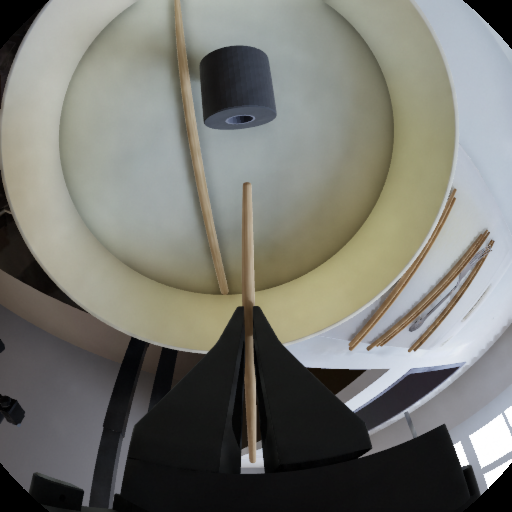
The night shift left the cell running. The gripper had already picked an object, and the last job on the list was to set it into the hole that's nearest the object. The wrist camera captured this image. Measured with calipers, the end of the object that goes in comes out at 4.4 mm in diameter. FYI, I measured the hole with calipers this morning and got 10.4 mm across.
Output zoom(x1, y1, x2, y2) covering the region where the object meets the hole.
zoom(120, 100, 290, 270)
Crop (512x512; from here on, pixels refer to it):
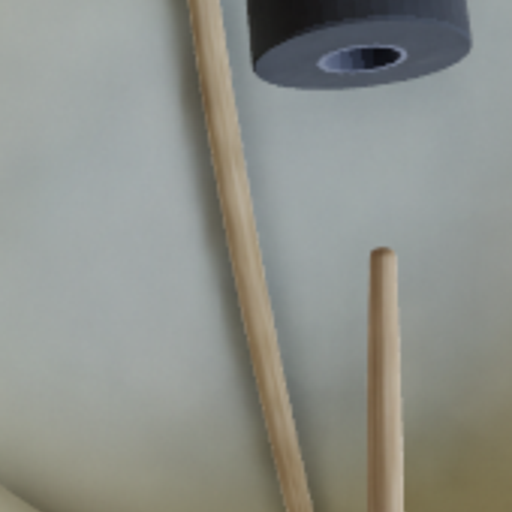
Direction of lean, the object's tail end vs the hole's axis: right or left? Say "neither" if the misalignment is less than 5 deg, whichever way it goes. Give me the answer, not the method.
Left
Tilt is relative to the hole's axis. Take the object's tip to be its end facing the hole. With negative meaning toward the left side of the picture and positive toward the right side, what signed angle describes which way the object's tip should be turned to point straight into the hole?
-6°
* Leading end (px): [382, 247]
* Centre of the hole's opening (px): [362, 59]
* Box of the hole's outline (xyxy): [324, 46, 400, 71]
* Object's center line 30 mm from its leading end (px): [384, 458]
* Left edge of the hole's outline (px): [323, 64]
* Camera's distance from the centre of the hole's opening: 9.8 cm
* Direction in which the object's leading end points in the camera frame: [0.00, -0.96, -0.28]
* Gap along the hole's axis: 2.65 cm
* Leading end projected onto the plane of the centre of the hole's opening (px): [361, 63]
